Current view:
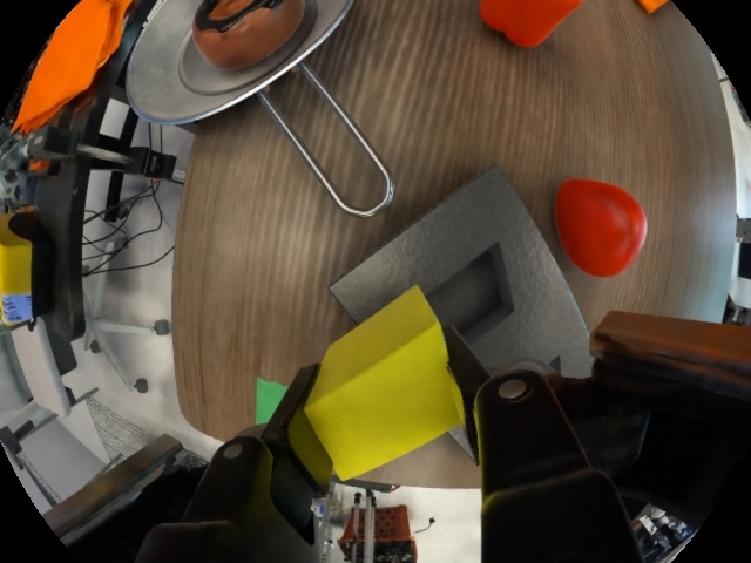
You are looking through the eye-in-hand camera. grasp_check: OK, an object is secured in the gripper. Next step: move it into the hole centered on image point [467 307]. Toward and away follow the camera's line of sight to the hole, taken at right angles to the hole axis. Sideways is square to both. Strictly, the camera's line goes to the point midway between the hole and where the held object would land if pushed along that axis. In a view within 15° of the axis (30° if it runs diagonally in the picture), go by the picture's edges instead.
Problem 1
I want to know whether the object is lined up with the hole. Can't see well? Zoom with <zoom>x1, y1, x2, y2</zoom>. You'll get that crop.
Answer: <zoom>170, 130, 590, 550</zoom>
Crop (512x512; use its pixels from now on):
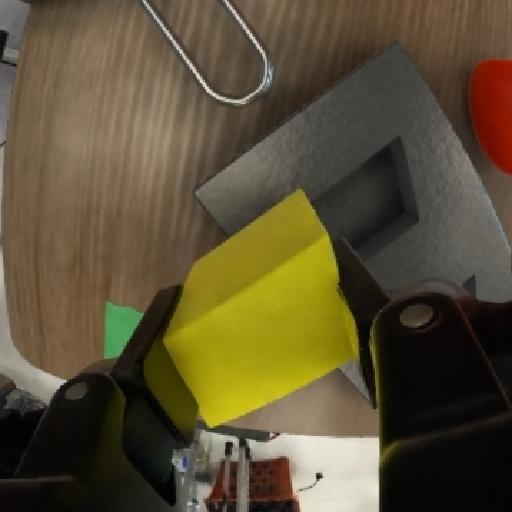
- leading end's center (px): [259, 269]
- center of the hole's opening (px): [362, 216]
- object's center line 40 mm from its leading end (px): [259, 353]
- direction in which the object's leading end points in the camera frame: [0.03, -0.19, 0.98]
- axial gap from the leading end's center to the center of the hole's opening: 9.0 mm
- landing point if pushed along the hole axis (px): [259, 258]
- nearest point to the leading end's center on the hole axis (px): [371, 223]

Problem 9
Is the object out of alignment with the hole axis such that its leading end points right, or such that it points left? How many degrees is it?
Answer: right, 1°

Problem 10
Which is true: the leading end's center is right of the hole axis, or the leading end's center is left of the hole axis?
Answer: left

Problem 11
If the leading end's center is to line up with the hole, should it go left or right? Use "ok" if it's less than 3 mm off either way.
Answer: right
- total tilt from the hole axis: 1°
